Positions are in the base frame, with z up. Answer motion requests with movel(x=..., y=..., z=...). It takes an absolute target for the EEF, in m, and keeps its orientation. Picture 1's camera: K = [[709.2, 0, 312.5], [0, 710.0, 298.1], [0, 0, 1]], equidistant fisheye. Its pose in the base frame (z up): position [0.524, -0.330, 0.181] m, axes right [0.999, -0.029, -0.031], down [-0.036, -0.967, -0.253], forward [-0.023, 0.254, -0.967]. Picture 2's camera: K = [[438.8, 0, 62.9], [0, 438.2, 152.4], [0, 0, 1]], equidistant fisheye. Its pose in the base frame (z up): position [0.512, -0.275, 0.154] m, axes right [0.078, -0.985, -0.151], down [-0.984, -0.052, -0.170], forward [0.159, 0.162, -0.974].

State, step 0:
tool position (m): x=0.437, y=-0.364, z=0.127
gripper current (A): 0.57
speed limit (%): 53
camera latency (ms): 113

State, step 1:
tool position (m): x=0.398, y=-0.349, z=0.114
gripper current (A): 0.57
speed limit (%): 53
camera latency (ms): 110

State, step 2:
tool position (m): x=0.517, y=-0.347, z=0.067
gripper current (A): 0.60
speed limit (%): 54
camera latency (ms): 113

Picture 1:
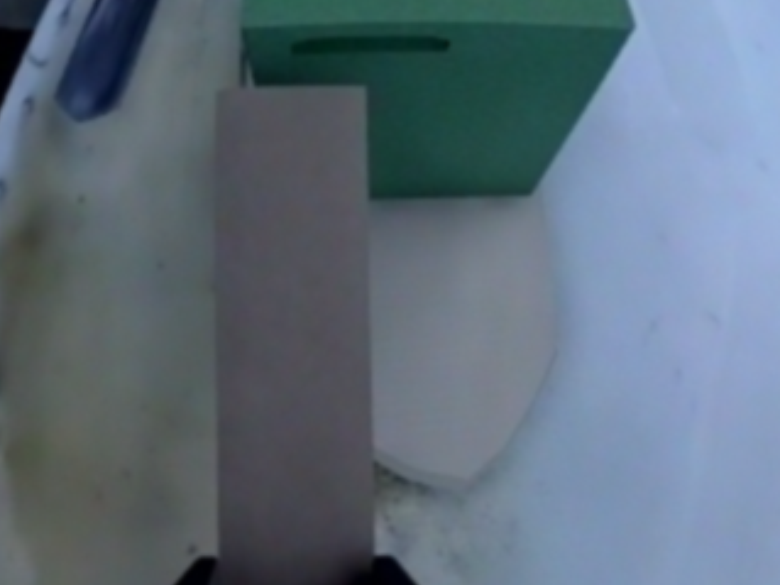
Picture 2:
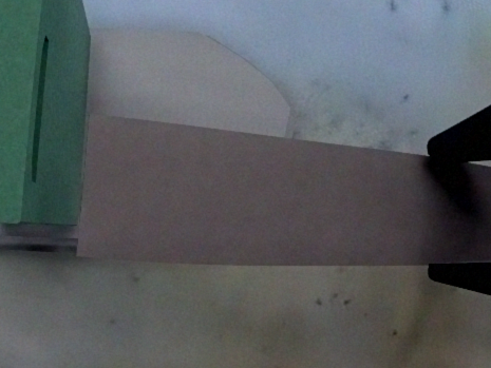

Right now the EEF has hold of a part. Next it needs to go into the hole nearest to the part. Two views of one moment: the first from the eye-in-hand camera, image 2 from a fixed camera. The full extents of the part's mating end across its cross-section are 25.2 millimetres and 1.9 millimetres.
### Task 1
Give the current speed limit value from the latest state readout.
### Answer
54%

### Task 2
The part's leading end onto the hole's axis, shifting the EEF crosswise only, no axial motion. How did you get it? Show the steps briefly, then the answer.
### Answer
Now at x=0.517, y=-0.347, z=0.067
Move by x=0.014, y=0.000, z=-0.001
x: 0.517 + 0.014 = 0.531
y: -0.347 + 0.000 = -0.347
z: 0.067 - 0.001 = 0.066
So: movel(x=0.531, y=-0.347, z=0.066)

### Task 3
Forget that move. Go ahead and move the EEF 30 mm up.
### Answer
movel(x=0.517, y=-0.347, z=0.097)

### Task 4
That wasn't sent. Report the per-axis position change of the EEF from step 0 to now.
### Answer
x=0.080, y=0.017, z=-0.060
